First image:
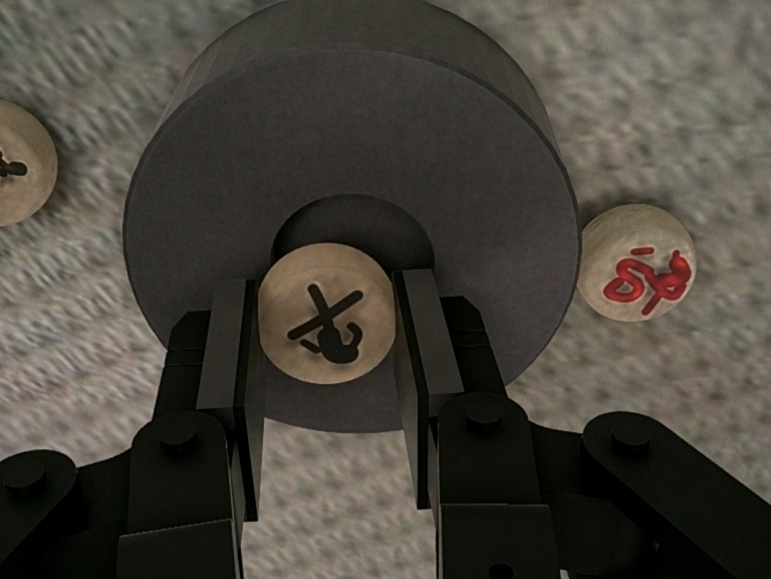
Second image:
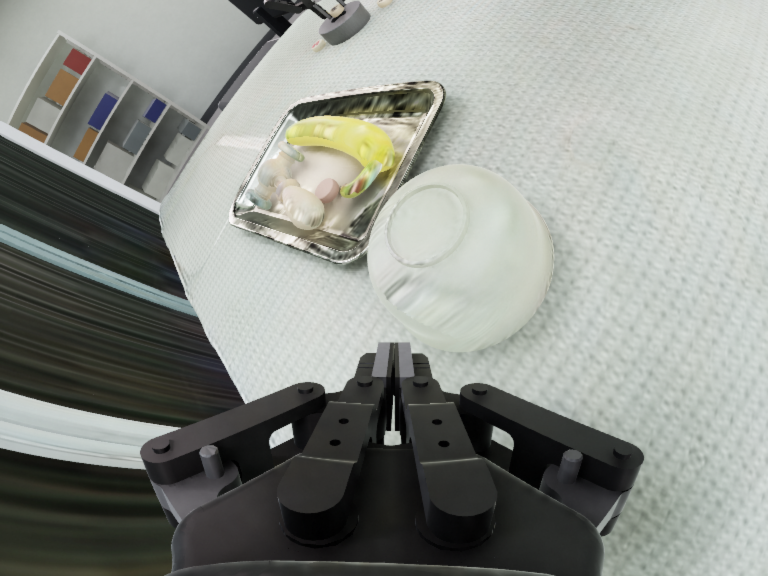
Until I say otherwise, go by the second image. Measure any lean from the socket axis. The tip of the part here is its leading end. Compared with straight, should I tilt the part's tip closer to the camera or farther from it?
Closer to the camera.
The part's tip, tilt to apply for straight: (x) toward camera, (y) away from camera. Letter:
x
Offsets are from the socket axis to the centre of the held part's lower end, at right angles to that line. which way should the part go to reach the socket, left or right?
left
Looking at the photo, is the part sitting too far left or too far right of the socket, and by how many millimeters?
Too far right, 4.8 mm
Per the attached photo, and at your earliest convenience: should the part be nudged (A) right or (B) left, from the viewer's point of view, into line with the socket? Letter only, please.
B
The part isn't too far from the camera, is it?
Yes, it is.
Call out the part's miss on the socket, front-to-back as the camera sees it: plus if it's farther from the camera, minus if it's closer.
+3.9 mm
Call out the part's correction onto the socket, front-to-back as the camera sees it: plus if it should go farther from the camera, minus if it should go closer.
-3.9 mm
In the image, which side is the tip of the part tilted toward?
Right
